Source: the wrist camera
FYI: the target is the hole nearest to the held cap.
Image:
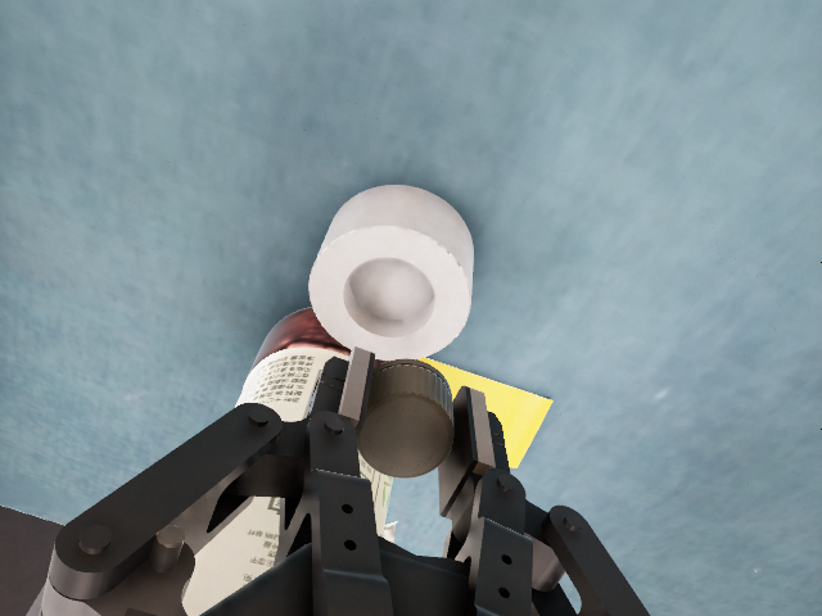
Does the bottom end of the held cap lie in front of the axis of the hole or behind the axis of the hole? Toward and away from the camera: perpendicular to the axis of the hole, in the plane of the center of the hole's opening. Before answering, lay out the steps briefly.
Leading end at (405, 401), hole at (388, 299)
Gap along the axis ≈ 31.1 mm
Pushed straight in, it lands at (415, 340)
Its miss has a component of 35.8 px away from the viewer
Scale that way ≈ 2.33 px/mm
Offset = 35.8 / 2.33 = 15.4 mm
Answer: behind
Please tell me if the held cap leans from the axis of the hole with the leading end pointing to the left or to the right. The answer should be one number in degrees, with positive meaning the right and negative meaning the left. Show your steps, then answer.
Leading end at (405, 401)
10 mm back along its center line: (404, 419)
If it were straight, that would be at (401, 424)
The difference has a component of 2.1 px to the right
At about 3.33 px/mm, that's 2.1 / 3.33 = 0.6 mm
Its rear end leans asin(0.6 / 10) = 3° that way, so its leading end points to the left
Answer: -3
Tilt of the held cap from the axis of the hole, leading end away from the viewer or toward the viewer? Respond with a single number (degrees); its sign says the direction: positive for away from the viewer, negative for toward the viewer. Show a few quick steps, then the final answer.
If it were straight, the held cap would be seen about 44° from end-on
It's seen about 33° from end-on
Its rear end leans 44 - 33 = 11° toward the viewer, so its leading end points away from the viewer
Answer: +11
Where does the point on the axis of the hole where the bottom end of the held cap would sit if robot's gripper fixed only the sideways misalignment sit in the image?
(375, 357)
